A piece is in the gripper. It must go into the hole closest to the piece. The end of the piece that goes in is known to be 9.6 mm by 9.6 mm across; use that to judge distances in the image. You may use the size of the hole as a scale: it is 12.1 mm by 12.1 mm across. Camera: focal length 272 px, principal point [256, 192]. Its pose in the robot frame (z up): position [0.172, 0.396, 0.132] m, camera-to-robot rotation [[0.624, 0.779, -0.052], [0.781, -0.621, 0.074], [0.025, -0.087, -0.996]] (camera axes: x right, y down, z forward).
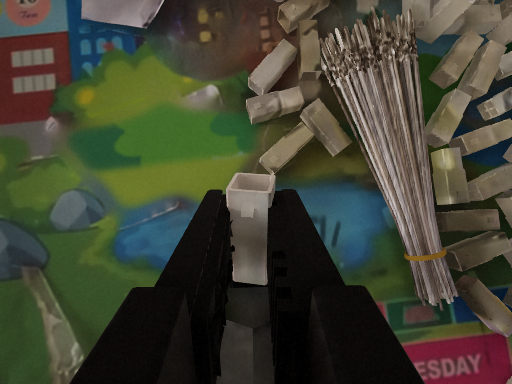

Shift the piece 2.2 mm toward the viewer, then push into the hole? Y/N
No. That move goes the wrong way. Swing the piece's rear end 17 degrees away from the viewer, pivoting on its leading end. Roll it 11 degrees anticlockwise, as seen from its rear end. Move the piece 2.2 mm away from the viewer. Then guide it straight in.

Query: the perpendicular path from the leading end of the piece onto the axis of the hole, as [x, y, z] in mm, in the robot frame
[-0.6, 0.1, -2.1]

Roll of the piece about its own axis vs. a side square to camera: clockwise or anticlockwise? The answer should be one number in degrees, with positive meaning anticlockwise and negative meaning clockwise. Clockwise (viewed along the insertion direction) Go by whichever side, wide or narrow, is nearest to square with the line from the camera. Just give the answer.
-11

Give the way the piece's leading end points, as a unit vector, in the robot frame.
[0.67, -0.52, -0.53]

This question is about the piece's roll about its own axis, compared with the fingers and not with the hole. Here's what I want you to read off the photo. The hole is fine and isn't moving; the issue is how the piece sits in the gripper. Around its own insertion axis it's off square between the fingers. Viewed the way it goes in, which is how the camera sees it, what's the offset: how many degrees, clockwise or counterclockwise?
10 degrees clockwise

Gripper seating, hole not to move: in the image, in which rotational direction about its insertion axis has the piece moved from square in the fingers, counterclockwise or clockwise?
Clockwise

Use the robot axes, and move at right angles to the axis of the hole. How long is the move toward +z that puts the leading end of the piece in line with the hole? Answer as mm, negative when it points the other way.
-2.1

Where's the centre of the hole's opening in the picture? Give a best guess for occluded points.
[251, 276]

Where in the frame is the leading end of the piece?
[252, 271]

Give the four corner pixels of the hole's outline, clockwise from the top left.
[230, 266], [271, 266], [275, 286], [227, 287]

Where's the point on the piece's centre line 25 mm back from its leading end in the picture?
[252, 186]

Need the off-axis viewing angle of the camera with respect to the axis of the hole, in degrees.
63 degrees

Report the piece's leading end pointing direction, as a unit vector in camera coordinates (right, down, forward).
[0.00, 0.89, 0.45]

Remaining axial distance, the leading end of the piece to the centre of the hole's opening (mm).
2.5 mm

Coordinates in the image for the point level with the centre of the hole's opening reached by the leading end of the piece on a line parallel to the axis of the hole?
[252, 280]

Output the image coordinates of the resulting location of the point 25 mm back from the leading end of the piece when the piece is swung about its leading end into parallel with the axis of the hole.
[251, 177]
